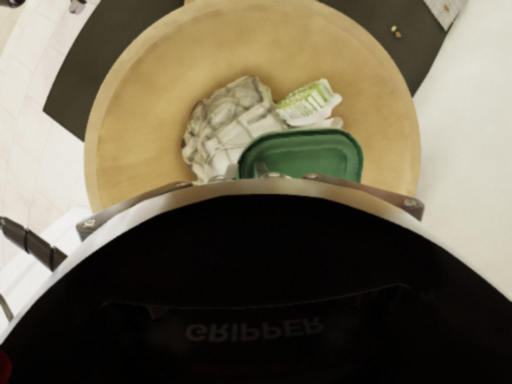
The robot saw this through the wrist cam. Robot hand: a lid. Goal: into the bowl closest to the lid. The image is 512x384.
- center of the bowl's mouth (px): x=273, y=185
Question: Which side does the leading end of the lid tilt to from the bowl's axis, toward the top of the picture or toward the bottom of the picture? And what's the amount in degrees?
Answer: up, 11 degrees
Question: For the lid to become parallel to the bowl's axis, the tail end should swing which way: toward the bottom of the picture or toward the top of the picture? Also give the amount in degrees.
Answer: up, 11 degrees
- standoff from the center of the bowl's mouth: 9 mm
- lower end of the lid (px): x=301, y=189
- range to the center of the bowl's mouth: 18.0 cm
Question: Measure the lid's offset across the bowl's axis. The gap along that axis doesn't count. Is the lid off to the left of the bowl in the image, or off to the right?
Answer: It's off to the right.
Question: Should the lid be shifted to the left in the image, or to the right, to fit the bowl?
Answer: It should be shifted to the left.
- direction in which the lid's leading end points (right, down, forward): [-0.12, -0.51, 0.85]
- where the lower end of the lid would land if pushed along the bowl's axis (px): x=297, y=185
